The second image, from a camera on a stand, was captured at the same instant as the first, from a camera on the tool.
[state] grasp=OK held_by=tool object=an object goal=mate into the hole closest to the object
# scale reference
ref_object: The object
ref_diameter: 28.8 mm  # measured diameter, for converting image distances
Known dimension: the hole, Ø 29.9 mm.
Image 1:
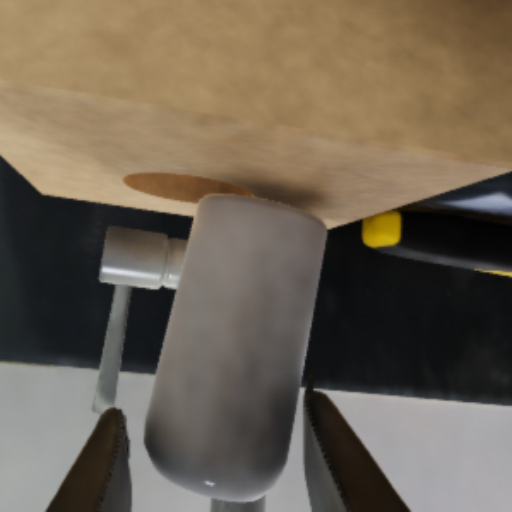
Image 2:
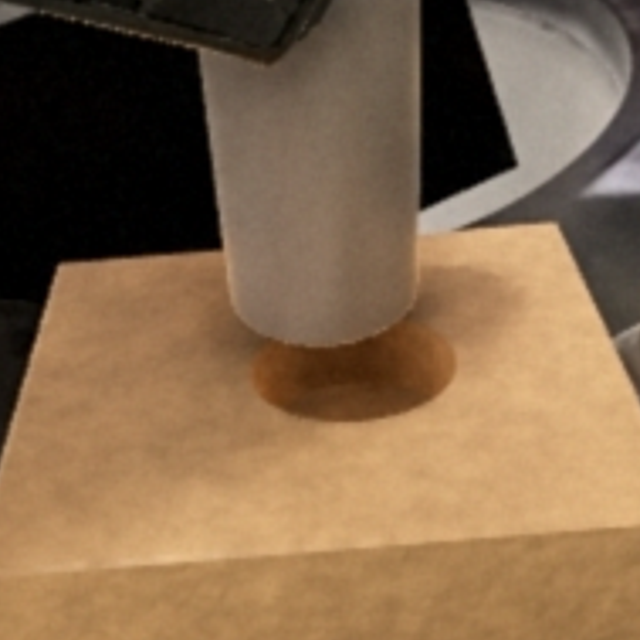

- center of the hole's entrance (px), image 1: (188, 190)
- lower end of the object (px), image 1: (262, 210)
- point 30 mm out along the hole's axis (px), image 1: (169, 327)
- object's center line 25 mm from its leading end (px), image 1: (238, 325)
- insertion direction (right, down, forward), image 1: [0.13, -0.96, 0.25]
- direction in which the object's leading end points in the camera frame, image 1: [0.24, -0.94, 0.24]
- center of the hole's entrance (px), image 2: (353, 365)
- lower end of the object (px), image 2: (324, 295)
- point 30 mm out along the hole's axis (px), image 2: (340, 160)
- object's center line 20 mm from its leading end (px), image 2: (317, 174)
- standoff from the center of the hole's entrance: 2.7 mm
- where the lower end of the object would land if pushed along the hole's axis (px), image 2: (325, 311)
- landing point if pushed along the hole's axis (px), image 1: (263, 199)

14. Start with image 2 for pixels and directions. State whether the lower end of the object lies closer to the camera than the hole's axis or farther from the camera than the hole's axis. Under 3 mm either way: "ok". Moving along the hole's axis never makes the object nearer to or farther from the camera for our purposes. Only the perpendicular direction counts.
farther

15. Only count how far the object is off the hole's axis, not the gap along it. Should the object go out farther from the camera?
No

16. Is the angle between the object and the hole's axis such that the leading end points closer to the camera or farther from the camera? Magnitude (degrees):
6.0° farther

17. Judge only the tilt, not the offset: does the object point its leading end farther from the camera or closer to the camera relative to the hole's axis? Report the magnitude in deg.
6.0° farther
